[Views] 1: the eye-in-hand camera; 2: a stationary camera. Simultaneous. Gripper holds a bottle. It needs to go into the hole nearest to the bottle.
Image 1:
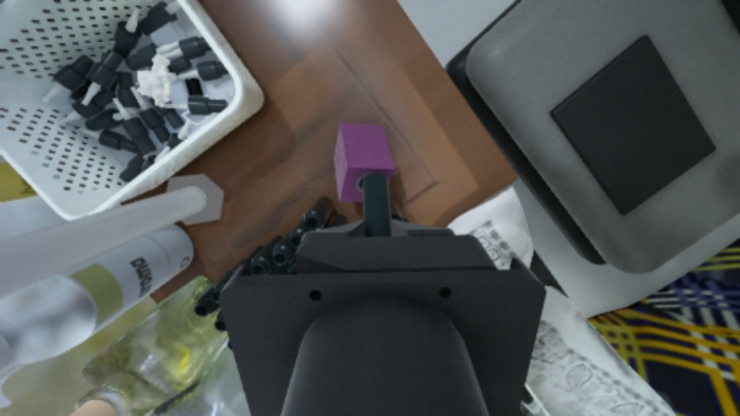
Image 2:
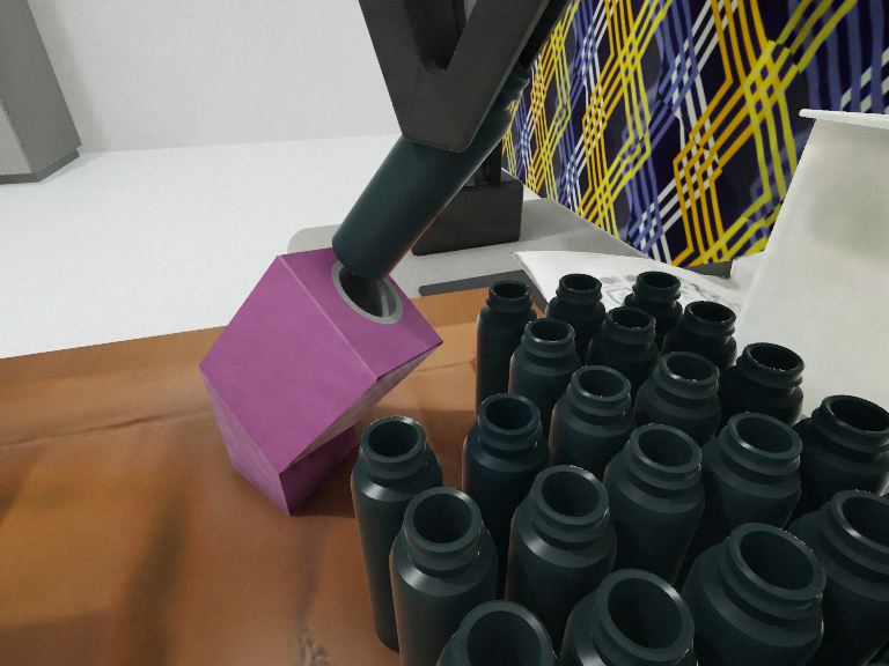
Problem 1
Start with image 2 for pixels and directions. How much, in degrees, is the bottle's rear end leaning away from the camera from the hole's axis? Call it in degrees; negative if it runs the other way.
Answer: -8

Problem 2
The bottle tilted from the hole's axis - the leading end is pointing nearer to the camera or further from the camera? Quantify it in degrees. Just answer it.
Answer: Further, 8°

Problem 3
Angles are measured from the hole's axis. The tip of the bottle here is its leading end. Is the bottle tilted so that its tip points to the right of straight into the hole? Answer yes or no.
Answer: yes

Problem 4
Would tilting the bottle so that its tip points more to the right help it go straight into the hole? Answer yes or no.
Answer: no

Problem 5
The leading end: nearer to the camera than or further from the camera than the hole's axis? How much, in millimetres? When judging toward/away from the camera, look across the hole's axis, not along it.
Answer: Further, 3.4 mm

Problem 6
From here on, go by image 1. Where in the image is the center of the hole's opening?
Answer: (371, 183)

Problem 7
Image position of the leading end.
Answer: (375, 180)

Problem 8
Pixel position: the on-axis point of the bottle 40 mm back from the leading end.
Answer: (377, 225)

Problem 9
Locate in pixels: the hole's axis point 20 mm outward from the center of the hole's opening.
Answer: (375, 203)

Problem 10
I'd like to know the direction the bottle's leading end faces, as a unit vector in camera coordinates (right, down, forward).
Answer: [-0.02, -0.79, 0.61]

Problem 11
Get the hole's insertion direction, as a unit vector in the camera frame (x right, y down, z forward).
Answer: [-0.16, -0.80, 0.58]

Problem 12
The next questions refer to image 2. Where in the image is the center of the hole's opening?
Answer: (368, 290)

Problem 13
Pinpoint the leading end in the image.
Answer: (361, 255)

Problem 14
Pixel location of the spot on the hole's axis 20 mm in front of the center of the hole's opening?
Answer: (411, 242)

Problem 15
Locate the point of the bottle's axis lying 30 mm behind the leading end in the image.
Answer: (418, 178)

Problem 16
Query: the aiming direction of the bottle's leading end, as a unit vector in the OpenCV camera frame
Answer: [-0.58, 0.54, 0.61]

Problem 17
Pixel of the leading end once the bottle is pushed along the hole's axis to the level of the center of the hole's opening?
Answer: (351, 267)

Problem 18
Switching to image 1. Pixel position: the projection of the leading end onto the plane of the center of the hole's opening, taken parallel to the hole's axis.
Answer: (374, 175)

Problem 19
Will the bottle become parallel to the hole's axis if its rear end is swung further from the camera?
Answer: Yes

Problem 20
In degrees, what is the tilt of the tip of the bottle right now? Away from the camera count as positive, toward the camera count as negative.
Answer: +2°

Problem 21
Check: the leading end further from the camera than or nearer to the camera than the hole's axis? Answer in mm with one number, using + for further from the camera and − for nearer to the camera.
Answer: -7.8
